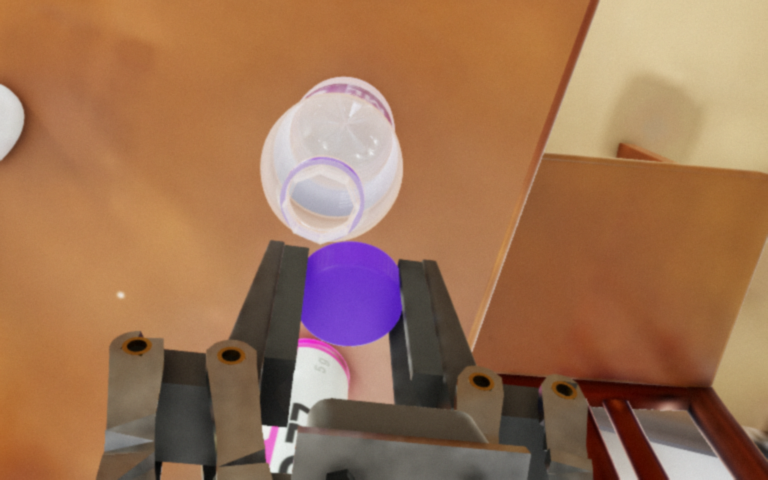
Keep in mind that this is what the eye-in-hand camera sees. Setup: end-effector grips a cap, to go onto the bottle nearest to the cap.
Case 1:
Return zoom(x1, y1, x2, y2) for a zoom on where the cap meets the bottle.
zoom(190, 90, 480, 380)
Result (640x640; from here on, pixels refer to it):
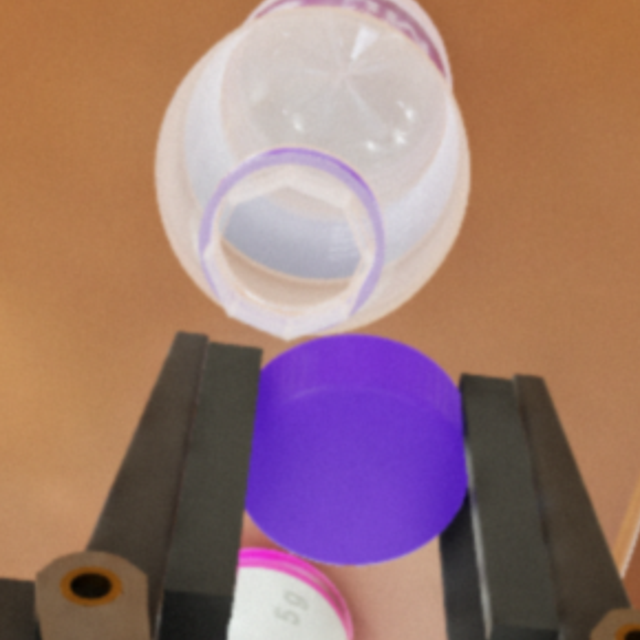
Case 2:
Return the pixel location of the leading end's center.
(353, 429)
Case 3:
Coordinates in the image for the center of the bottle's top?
(287, 259)
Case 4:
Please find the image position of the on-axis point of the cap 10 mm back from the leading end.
(352, 473)
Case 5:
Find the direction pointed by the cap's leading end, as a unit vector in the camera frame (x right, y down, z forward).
[-0.03, -0.54, 0.84]
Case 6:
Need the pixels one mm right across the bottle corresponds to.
6.2
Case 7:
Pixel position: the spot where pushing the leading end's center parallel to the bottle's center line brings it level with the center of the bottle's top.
(360, 352)
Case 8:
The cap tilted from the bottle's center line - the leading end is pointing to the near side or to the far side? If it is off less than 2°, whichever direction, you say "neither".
near side
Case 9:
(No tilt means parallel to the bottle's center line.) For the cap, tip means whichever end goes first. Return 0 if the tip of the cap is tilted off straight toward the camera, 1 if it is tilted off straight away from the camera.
0
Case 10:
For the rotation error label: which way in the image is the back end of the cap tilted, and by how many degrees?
Right, 4°
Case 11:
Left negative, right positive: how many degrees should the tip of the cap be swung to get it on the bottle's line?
4°
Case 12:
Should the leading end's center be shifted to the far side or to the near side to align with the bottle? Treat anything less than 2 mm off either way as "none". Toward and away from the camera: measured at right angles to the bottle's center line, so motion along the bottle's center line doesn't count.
near side
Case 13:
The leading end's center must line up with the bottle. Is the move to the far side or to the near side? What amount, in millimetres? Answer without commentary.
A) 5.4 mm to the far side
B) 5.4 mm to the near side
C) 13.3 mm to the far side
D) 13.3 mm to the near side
D
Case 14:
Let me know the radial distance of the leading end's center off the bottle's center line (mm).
19.5
